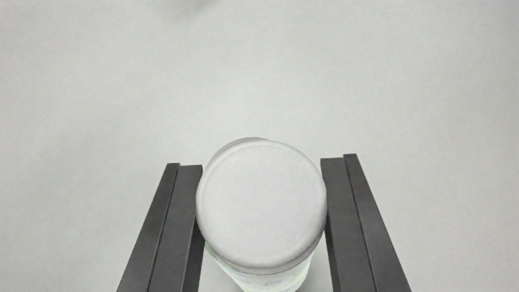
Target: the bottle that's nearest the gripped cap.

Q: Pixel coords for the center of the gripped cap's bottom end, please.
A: (263, 210)

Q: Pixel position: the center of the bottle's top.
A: (251, 181)

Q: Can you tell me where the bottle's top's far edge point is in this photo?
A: (241, 137)

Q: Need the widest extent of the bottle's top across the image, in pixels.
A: 99

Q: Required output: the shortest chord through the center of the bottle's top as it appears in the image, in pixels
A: 93

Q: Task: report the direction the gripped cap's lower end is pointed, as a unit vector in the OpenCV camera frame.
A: [0.07, 0.39, 0.92]

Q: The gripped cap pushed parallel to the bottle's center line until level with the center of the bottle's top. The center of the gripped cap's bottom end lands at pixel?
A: (264, 215)

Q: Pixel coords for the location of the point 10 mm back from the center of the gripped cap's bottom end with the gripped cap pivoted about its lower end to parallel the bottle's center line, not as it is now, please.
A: (261, 201)

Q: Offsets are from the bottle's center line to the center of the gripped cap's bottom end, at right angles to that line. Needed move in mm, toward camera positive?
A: -12.9 mm

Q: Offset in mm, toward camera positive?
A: 12.9 mm
